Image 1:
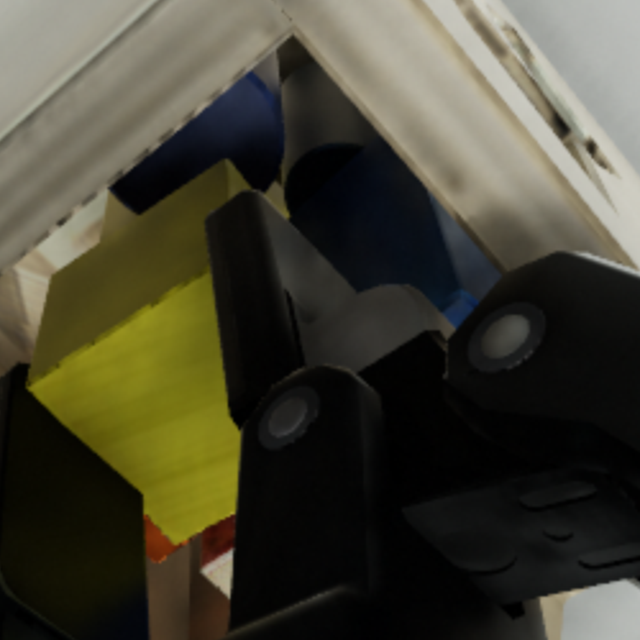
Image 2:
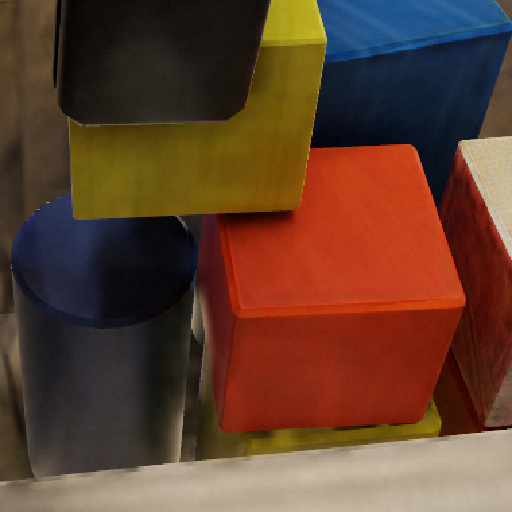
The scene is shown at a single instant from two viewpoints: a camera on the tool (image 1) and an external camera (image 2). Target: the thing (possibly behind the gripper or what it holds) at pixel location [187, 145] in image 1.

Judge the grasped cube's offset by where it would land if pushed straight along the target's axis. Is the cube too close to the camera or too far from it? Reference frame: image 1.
Too far

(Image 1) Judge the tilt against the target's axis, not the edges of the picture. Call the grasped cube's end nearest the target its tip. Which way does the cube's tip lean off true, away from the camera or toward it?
Away

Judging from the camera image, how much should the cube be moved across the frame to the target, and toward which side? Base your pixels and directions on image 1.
3 mm toward the left

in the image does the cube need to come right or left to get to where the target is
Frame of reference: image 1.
left
